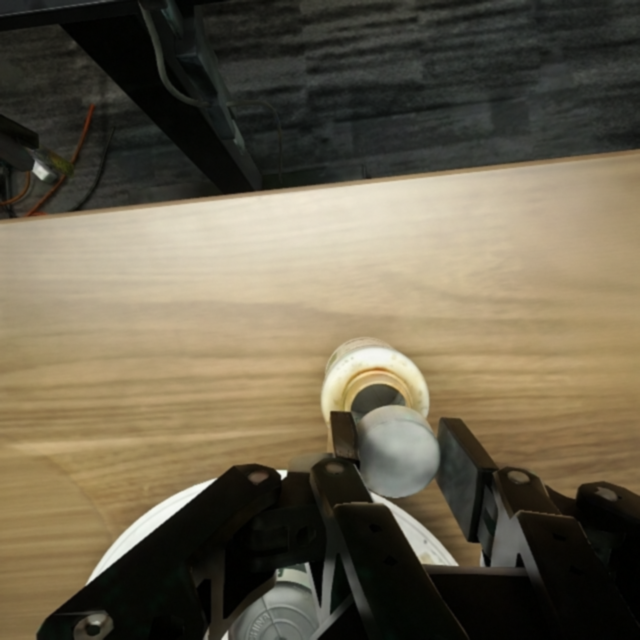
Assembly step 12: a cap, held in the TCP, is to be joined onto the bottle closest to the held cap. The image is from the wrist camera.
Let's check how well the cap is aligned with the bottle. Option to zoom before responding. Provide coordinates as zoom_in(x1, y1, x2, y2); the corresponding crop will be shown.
zoom_in(290, 310, 510, 530)
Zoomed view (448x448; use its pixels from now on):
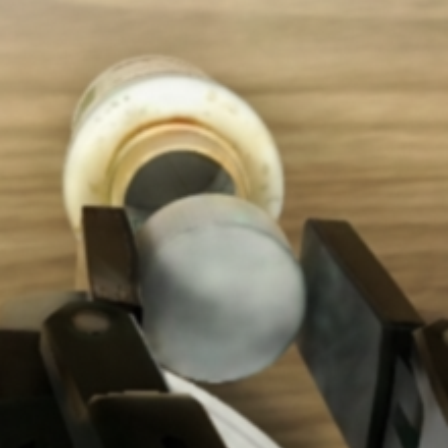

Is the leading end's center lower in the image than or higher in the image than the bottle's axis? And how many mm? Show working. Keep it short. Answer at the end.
Leading end at (207, 272), bottle at (182, 208)
Gap along the axis ≈ 7.5 mm
Pushed straight on, it lands at (202, 260)
Its miss has a component of 51.9 px toward the bottom of the picture
Scale that way ≈ 5.86 px/mm
Offset = 51.9 / 5.86 = 8.9 mm
So: Lower, 8.9 mm

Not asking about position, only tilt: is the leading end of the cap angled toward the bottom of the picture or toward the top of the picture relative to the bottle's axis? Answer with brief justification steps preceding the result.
Leading end at (207, 272)
10 mm back along its center line: (219, 301)
If it were straight, that would be at (214, 290)
The difference has a component of 12.1 px toward the bottom of the picture
At about 6.51 px/mm, that's 12.1 / 6.51 = 1.9 mm
Its back end leans asin(1.9 / 10) = 11° that way, so its leading end points toward the top of the picture
So: Up

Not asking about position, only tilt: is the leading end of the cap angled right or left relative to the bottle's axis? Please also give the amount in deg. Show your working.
Leading end at (207, 272)
10 mm back along its center line: (219, 301)
If it were straight, that would be at (214, 290)
The difference has a component of 5.2 px right
At about 6.58 px/mm, that's 5.2 / 6.58 = 0.8 mm
Its back end leans asin(0.8 / 10) = 5° that way, so its leading end points left
So: Left, 5 degrees
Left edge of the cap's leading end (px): (121, 274)
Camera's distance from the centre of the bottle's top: 17.7 cm
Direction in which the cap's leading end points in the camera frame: [-0.04, -0.20, 0.98]
